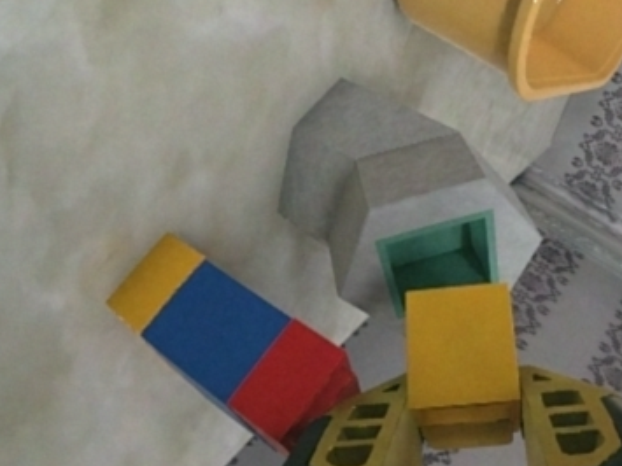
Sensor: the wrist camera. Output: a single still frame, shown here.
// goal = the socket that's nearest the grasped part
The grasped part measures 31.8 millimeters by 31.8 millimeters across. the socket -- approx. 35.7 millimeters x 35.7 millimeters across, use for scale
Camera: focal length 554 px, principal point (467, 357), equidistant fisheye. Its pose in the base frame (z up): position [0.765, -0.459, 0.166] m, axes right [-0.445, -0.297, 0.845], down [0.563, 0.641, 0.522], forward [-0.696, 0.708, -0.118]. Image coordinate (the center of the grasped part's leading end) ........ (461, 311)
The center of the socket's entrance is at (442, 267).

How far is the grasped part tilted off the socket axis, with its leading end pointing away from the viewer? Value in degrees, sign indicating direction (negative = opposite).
-9

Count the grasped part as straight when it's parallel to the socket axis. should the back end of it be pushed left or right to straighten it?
right

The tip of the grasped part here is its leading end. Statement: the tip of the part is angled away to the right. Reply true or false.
true

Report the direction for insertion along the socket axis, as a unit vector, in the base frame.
[-0.70, 0.00, -0.71]

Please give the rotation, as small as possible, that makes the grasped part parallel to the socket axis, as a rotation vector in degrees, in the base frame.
[11, -9, -11]

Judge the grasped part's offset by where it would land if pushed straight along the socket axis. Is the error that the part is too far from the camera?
No

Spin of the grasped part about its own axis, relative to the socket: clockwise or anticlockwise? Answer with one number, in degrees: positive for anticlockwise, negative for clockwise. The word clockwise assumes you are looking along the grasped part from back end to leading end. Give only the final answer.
+1

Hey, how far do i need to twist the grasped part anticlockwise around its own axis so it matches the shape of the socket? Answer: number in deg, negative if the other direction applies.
-1

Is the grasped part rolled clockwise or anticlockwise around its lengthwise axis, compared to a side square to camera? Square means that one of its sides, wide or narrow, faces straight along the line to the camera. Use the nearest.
Anticlockwise
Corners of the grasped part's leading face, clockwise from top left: (405, 291), (508, 282), (509, 329), (421, 337)
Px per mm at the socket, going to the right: 2.8
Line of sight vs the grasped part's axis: 61°
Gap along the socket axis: 24 mm
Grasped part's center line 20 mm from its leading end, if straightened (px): (479, 358)
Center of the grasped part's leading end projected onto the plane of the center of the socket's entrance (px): (442, 263)
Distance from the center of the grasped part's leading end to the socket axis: 2 mm
